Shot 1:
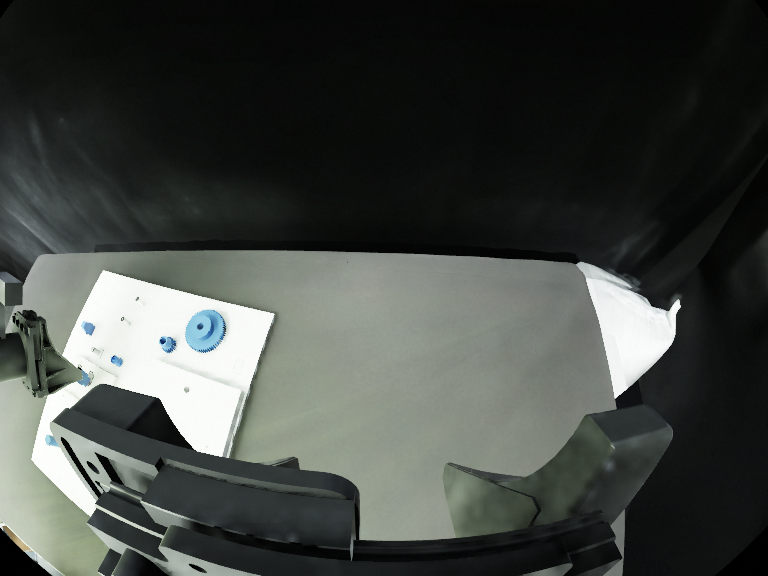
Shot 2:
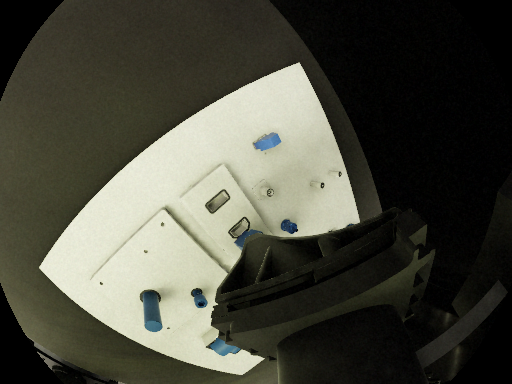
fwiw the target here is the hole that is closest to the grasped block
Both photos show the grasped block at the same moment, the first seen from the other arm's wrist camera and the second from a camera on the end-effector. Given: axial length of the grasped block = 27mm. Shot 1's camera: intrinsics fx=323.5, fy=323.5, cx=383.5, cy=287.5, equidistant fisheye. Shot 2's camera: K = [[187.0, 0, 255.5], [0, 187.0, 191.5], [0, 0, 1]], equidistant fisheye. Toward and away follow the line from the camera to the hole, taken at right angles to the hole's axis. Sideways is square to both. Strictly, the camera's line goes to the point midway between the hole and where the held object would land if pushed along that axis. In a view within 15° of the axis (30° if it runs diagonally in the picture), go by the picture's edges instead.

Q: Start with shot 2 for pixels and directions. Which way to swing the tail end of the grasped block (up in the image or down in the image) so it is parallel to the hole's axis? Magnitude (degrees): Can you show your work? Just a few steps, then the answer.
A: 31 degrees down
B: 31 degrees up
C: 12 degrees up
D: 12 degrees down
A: Leading end at (241, 239)
10 mm back along its center line: (247, 241)
If it were straight, that would be at (246, 243)
The difference has a component of 2.3 px up in the image
At about 1.07 px/mm, that's 2.3 / 1.07 = 2.1 mm
Its tail end leans asin(2.1 / 10) = 12° that way, so its leading end points down in the image
Answer: D
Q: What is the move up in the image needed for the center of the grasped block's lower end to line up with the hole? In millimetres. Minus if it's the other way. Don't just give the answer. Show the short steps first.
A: Leading end at (241, 239), hole at (240, 228)
Gap along the axis ≈ 6.7 mm
Pushed straight in, it lands at (238, 236)
Its miss has a component of 7.2 px down in the image
Scale that way ≈ 1.0 px/mm
Offset = 7.2 / 1.0 = 7.2 mm
Answer: +7.2
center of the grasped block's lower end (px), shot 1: (87, 382)
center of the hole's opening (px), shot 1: (89, 378)
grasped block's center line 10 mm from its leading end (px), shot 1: (83, 379)
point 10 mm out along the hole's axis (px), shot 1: (85, 376)
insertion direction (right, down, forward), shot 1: [-0.03, 0.51, 0.86]
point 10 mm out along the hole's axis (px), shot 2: (244, 232)
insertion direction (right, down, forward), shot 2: [-0.50, -0.16, 0.85]
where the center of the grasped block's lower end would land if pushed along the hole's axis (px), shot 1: (90, 383)
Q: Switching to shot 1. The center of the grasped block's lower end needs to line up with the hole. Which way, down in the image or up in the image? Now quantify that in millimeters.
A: up, 6.8 mm
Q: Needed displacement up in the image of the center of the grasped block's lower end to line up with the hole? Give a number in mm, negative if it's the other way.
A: +6.8
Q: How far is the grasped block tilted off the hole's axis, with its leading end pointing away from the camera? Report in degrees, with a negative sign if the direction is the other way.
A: -2
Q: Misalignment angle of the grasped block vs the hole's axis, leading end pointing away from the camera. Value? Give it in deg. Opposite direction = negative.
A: -2
